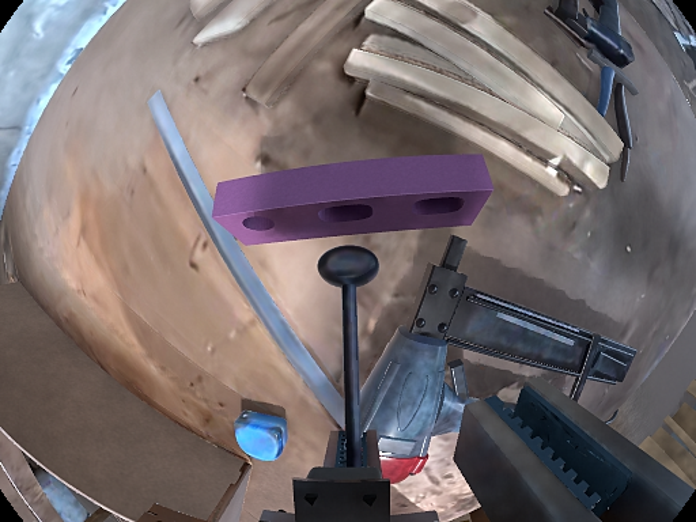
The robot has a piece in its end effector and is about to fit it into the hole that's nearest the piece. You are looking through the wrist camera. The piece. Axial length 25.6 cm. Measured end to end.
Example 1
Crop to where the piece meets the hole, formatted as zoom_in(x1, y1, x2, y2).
zoom_in(60, 80, 480, 500)
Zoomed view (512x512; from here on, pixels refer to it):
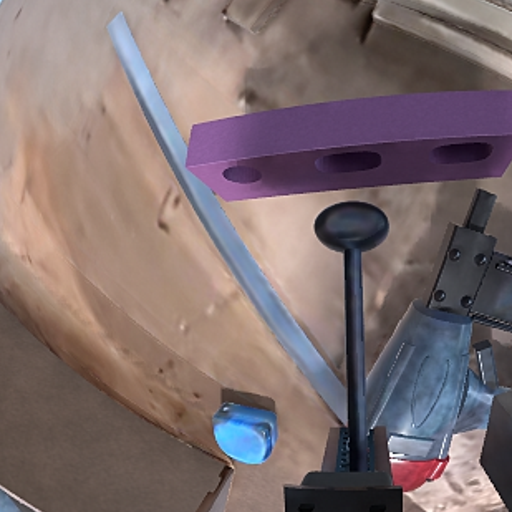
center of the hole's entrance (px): (348, 162)
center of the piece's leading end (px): (350, 204)
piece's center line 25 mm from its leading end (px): (351, 249)
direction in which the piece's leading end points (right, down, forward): [-0.02, -0.93, 0.37]
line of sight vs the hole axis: 63 deg
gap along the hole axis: 32.0 mm
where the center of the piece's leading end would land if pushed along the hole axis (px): (347, 152)
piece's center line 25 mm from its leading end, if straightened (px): (353, 250)
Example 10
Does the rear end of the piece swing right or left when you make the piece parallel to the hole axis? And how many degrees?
1 deg right
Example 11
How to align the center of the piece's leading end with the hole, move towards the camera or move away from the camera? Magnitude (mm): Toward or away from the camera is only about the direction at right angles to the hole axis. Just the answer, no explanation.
12.8 mm away
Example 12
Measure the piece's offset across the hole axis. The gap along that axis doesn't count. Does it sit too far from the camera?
No.
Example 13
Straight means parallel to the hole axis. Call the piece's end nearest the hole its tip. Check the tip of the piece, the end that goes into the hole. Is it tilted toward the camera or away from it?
Away from it
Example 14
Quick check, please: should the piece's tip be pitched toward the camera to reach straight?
Yes
